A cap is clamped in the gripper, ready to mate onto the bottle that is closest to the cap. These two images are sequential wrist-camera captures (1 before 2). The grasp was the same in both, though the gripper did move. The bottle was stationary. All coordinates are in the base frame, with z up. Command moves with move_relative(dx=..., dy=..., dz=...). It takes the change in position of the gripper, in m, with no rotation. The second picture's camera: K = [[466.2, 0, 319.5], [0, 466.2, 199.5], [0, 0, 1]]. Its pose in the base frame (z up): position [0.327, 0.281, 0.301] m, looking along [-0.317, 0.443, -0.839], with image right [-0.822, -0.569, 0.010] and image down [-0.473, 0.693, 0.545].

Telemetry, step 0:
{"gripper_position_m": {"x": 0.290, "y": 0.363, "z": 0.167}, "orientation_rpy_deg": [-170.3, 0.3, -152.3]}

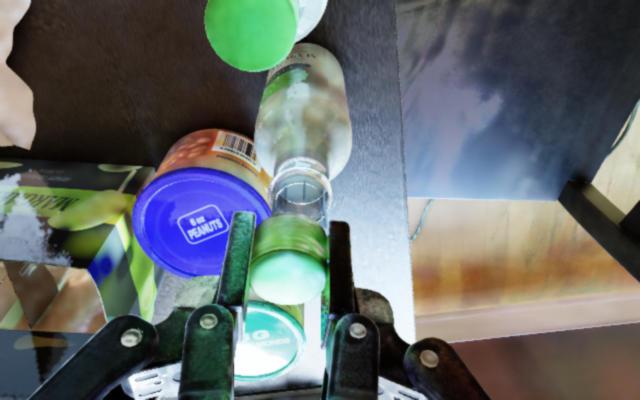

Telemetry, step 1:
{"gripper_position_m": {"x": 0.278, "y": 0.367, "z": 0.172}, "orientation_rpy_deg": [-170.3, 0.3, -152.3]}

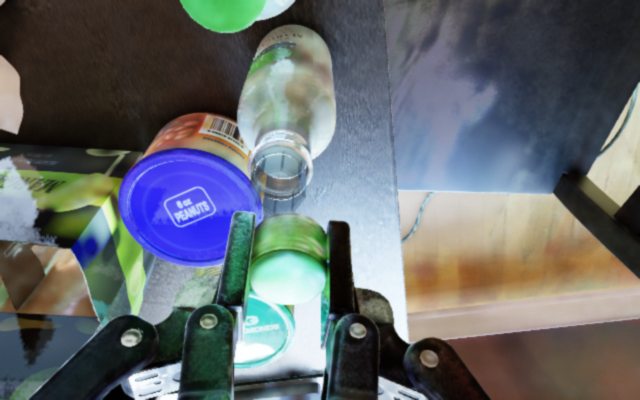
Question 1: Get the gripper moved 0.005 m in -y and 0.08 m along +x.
move_relative(dx=0.080, dy=-0.005, dz=0.000)
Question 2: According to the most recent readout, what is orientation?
[-170.3, 0.3, -152.3]
